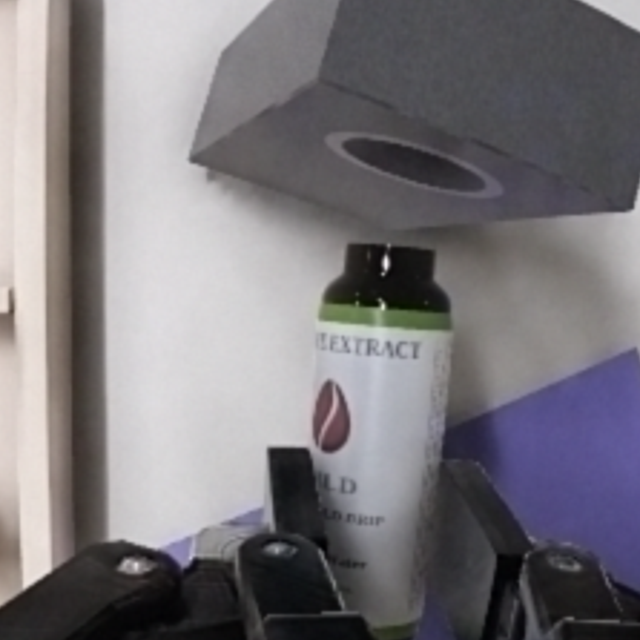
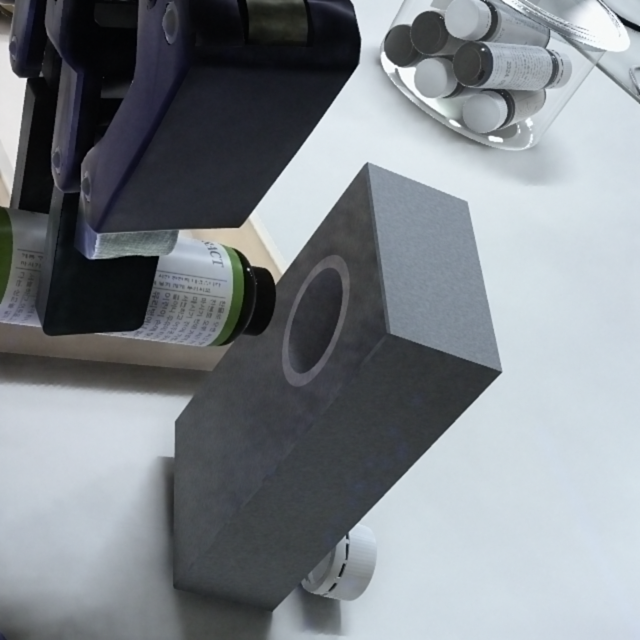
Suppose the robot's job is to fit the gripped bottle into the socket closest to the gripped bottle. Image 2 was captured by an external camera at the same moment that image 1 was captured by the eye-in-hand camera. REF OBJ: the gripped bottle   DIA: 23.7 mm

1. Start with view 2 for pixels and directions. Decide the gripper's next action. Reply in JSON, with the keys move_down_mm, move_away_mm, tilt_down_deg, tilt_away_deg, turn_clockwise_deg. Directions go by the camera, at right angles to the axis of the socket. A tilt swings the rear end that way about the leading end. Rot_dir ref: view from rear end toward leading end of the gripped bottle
{"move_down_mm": -0.1, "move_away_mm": 0.0, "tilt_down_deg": -9, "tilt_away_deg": 10, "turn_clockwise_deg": 0}
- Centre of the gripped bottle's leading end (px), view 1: (390, 247)
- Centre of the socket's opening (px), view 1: (413, 165)
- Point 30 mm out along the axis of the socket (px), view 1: (365, 330)
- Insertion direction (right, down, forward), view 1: [0.29, -0.95, -0.07]
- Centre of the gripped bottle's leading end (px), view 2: (257, 301)
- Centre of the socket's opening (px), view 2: (314, 320)
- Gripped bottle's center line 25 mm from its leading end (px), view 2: (161, 287)
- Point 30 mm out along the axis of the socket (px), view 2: (199, 281)
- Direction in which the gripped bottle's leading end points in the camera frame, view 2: [0.83, 0.12, 0.54]
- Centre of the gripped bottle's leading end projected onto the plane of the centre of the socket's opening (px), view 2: (314, 320)
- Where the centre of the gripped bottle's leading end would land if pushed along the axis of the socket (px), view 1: (414, 166)
